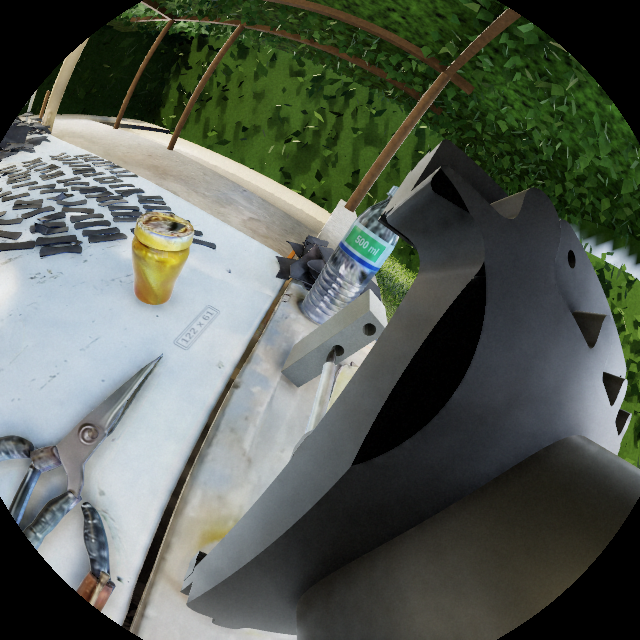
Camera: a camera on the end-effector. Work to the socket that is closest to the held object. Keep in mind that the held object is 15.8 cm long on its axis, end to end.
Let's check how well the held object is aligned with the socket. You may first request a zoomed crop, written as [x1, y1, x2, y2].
[290, 300, 390, 400]
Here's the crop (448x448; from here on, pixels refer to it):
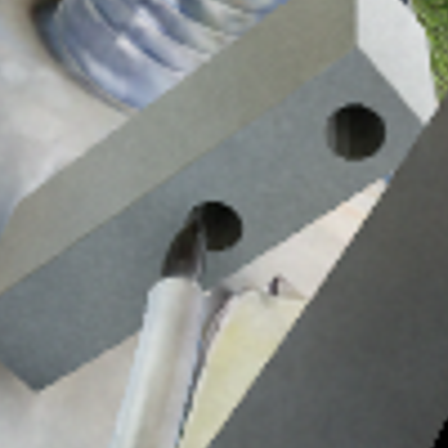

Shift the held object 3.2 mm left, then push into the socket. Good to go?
Not yet. That move goes the wrong way. Shift the held object 3.2 mm right. Then push it straight in.

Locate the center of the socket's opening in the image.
(213, 227)

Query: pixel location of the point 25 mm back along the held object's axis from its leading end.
(174, 308)

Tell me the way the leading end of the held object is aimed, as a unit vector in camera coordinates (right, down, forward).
[0.18, -0.44, 0.88]

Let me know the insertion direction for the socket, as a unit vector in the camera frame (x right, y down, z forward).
[0.18, -0.45, 0.88]

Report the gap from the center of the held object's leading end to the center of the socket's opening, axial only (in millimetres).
1.7

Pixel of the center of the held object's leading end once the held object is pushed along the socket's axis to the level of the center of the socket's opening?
(196, 222)

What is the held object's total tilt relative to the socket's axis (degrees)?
1
